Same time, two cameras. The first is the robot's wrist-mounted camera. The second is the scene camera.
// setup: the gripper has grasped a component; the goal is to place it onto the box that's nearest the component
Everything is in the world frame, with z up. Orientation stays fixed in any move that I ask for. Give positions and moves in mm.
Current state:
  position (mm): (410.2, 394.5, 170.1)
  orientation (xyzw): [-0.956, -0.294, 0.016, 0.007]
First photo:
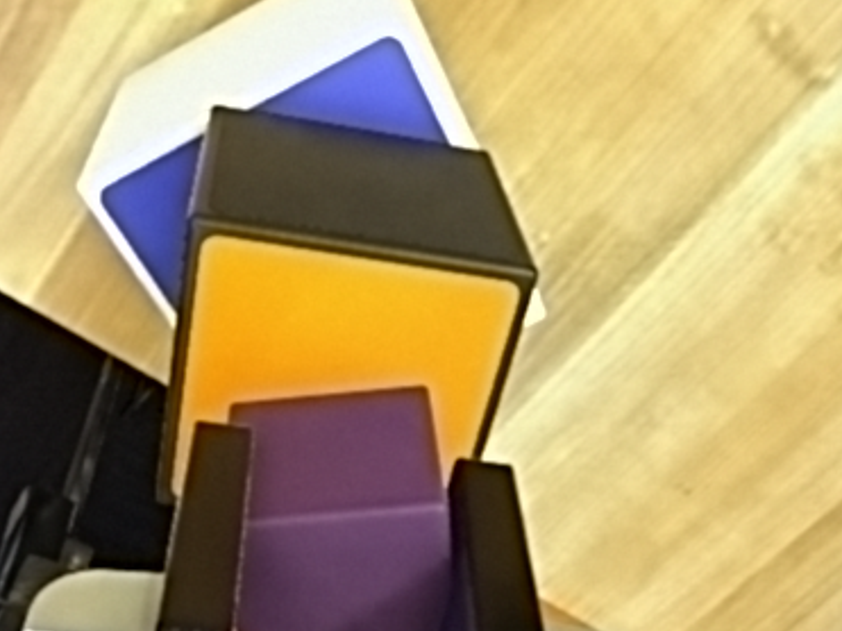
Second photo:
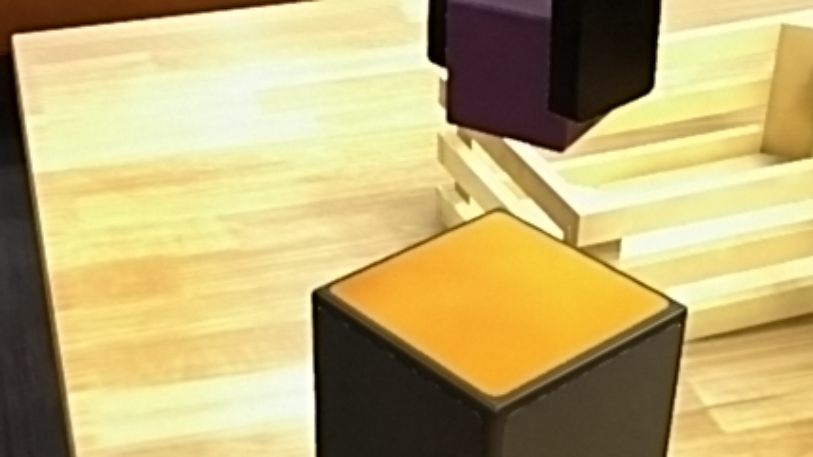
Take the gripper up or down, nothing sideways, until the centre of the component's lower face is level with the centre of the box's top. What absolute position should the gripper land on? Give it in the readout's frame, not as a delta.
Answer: (410.2, 394.5, 134.5)

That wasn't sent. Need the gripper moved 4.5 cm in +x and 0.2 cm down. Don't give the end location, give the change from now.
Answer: (45.0, 0.0, -2.0)
